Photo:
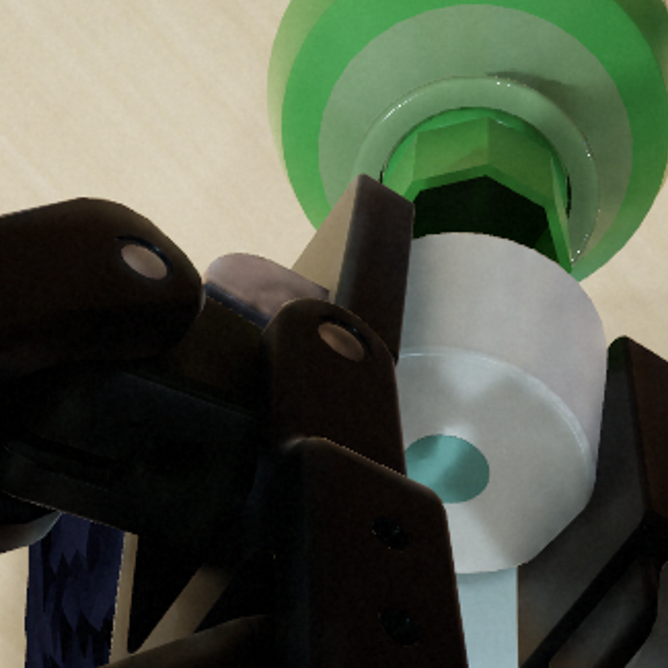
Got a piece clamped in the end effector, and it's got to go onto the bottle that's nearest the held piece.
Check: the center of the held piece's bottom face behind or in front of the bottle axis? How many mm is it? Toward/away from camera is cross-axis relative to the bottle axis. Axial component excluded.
0.3 mm in front

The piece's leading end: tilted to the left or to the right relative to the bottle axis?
Right

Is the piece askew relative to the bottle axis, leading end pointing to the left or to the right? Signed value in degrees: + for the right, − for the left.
+7

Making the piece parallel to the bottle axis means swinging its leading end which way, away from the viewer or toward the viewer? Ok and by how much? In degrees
11 degrees away

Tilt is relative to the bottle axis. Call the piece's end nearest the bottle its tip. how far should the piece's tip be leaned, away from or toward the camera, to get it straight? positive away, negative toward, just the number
+11°

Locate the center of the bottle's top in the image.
(473, 256)

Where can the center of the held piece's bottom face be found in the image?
(472, 340)

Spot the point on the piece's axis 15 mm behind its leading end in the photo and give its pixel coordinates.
(453, 431)

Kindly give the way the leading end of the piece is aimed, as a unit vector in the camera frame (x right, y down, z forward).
[0.14, -0.49, 0.86]

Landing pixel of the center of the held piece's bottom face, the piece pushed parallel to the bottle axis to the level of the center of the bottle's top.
(474, 254)
